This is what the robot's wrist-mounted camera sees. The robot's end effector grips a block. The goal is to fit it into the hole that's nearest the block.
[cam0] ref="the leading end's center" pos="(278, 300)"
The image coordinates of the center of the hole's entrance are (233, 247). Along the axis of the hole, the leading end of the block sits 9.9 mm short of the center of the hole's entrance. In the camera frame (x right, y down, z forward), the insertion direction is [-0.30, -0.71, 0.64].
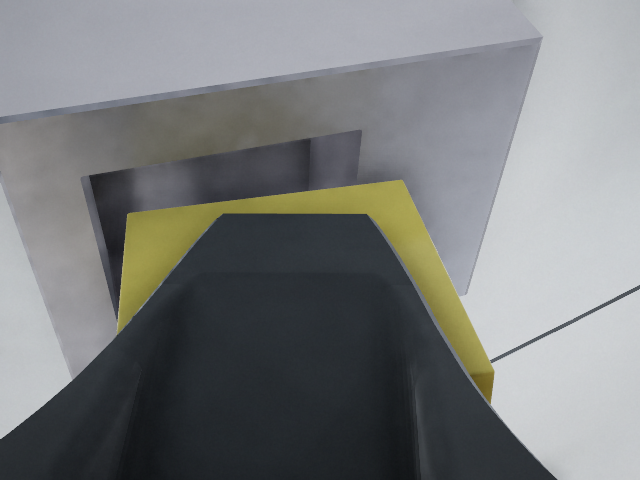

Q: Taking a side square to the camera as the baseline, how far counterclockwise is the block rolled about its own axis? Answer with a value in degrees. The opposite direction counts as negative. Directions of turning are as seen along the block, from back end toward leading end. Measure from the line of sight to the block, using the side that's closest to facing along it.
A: -3.3

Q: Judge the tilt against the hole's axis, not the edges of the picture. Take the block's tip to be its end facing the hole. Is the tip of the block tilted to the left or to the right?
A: The tip is tilted to the right.

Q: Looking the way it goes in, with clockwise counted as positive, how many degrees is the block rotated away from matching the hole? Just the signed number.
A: -2.2

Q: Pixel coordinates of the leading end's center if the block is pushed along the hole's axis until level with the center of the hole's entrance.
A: (262, 255)

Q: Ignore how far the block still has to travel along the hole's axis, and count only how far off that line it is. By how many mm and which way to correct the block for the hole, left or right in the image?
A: 4.2 mm left

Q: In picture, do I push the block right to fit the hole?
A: No

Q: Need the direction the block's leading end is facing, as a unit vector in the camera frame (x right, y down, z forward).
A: [-0.16, -0.57, 0.81]

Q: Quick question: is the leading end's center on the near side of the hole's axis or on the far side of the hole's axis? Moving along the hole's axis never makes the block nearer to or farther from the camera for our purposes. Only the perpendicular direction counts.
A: Far side

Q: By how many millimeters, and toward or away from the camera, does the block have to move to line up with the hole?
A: 4.3 mm toward the camera.

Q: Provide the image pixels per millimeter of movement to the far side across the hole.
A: 4.0

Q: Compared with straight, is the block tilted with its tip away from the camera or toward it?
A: It's tilted with its tip away from the camera.

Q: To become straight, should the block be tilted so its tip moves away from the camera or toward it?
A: It should be tilted so its tip moves toward the camera.

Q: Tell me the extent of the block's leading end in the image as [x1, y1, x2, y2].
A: [126, 178, 402, 404]

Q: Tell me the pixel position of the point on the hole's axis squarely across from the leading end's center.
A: (247, 293)
